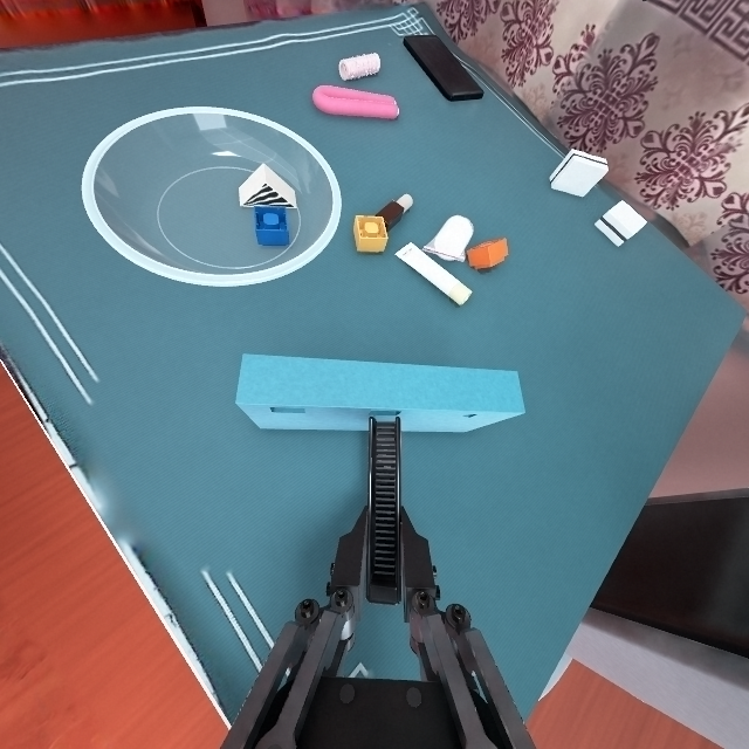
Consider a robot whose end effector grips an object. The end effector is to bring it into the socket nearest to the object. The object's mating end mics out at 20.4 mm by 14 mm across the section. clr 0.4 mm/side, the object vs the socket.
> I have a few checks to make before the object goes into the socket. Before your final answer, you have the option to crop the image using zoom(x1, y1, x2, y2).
zoom(310, 380, 450, 520)
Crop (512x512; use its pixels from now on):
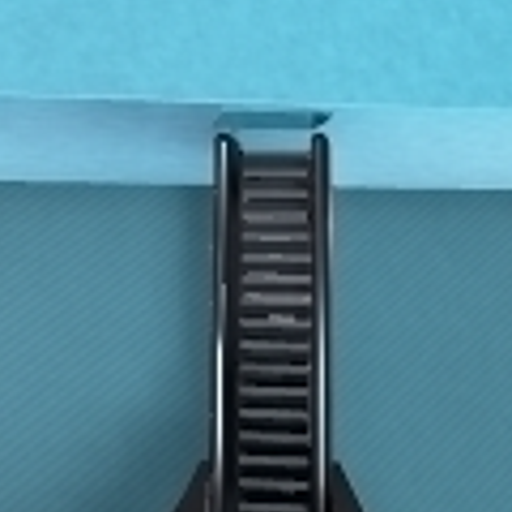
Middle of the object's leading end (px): (274, 135)
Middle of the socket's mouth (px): (270, 120)
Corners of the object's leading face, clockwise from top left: (213, 131), (327, 131), (332, 139), (225, 139)
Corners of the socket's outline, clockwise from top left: (223, 110), (336, 113), (314, 130), (208, 127)
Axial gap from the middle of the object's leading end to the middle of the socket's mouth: 4 mm
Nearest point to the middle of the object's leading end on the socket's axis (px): (271, 139)
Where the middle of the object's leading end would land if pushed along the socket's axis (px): (274, 116)

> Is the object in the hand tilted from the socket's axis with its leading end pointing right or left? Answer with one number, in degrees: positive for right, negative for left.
2

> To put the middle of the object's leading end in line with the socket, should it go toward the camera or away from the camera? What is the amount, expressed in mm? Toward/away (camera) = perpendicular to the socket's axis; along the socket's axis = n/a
Hard to tell from this view: probably between 2 mm toward and 14 mm away. I'd look again from closer, or from another side.

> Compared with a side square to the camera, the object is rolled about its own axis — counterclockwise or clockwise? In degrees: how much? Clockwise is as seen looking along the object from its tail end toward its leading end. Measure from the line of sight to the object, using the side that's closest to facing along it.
Counterclockwise, 6°

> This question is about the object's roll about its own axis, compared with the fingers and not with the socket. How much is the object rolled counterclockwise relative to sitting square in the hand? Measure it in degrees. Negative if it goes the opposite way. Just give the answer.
6

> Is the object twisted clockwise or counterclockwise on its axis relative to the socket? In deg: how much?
Counterclockwise, 20°
